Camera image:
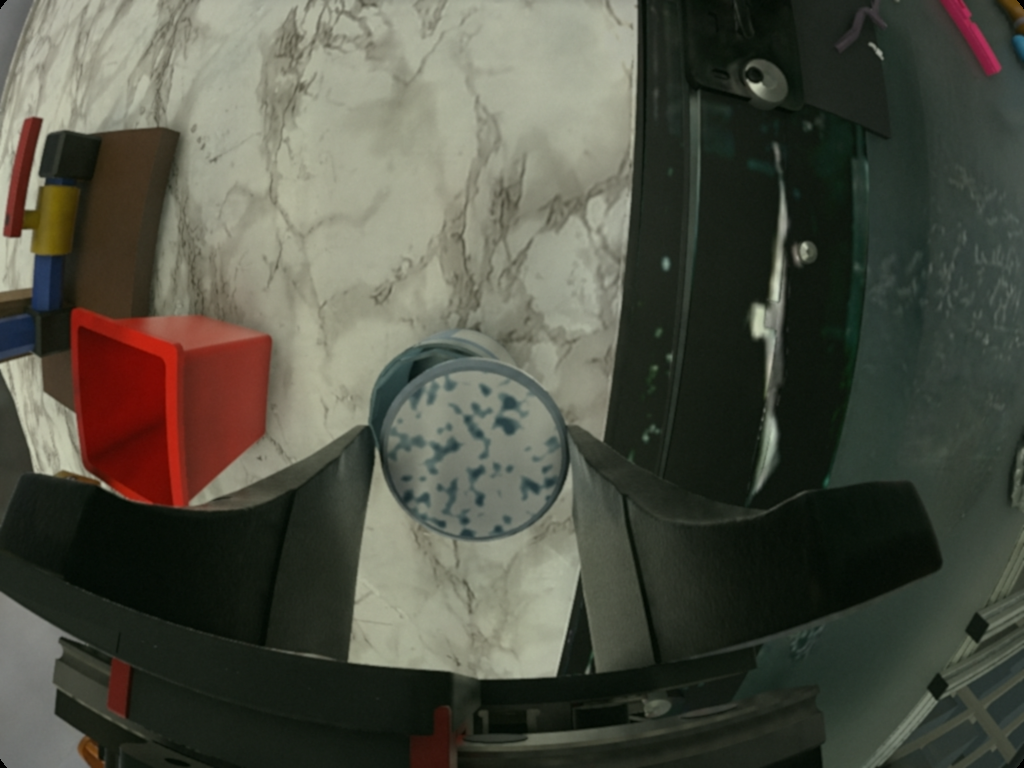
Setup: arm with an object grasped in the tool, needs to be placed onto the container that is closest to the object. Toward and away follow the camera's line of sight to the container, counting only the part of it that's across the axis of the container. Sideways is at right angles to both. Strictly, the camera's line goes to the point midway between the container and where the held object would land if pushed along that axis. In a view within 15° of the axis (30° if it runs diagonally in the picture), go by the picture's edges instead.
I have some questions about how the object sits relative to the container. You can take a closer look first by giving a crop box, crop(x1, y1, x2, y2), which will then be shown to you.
crop(230, 230, 640, 640)
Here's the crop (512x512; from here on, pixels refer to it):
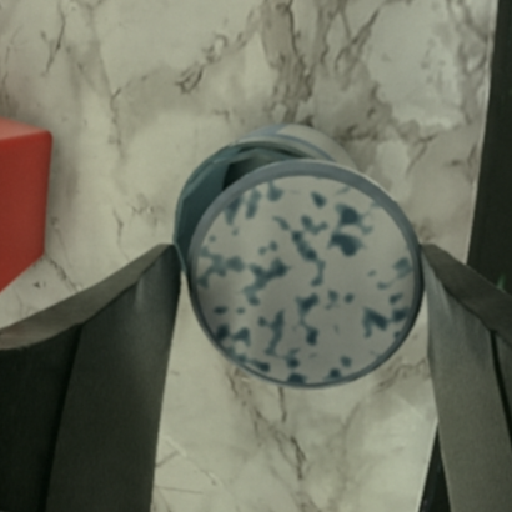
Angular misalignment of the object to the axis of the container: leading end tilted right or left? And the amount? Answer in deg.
left, 2 deg
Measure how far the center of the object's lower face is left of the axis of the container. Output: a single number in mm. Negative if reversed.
-16.9
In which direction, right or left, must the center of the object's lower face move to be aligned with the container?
left
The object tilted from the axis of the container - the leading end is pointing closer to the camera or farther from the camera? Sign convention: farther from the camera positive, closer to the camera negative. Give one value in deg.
7
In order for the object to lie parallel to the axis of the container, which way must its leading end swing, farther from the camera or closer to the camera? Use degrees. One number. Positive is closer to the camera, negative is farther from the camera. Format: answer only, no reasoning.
7
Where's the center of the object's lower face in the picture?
(306, 273)
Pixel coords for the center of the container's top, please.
(258, 243)
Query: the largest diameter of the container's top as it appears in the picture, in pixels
181 px
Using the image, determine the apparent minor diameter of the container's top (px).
165 px
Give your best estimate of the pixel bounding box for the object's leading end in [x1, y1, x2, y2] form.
[194, 159, 420, 375]
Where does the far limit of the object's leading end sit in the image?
(257, 364)
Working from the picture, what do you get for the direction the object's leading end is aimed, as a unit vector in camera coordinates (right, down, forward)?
[-0.03, -0.14, 0.99]
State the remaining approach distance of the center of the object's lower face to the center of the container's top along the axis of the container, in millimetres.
17.2 mm
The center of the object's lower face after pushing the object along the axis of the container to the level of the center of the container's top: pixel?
(314, 253)
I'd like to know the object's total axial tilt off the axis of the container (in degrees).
8 deg
